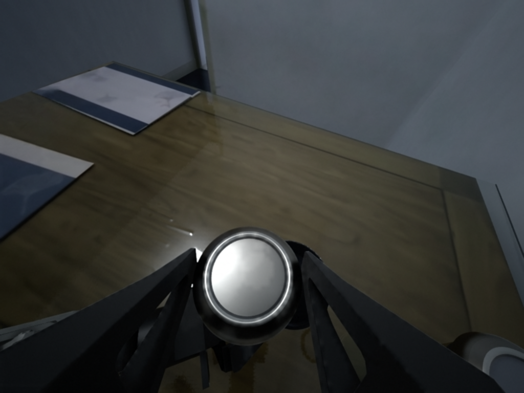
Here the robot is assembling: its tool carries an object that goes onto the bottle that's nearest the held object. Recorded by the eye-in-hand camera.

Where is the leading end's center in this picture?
x=248, y=277

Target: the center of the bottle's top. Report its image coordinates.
x=290, y=279

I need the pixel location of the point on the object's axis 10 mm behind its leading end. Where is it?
x=248, y=273

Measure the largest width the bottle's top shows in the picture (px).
92

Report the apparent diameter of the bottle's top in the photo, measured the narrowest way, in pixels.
79

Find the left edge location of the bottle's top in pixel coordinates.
x=249, y=278

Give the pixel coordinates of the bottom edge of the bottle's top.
x=295, y=330

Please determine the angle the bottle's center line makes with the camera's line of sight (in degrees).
17

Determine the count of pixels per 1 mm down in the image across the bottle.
1.5

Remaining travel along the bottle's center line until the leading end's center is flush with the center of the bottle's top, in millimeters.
20 mm

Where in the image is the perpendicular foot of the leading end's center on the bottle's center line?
x=297, y=272

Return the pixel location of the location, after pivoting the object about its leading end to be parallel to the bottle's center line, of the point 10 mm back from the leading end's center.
x=248, y=274

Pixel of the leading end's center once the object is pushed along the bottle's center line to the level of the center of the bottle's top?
x=248, y=283

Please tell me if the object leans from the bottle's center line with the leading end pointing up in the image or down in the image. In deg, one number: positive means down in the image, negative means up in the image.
0

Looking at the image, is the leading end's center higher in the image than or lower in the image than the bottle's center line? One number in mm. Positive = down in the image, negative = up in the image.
4

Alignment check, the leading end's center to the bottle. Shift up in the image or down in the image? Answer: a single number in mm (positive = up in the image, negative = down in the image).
4

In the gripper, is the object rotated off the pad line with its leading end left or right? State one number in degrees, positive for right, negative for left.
0

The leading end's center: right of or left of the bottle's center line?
left

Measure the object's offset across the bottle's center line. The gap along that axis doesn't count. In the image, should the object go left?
No
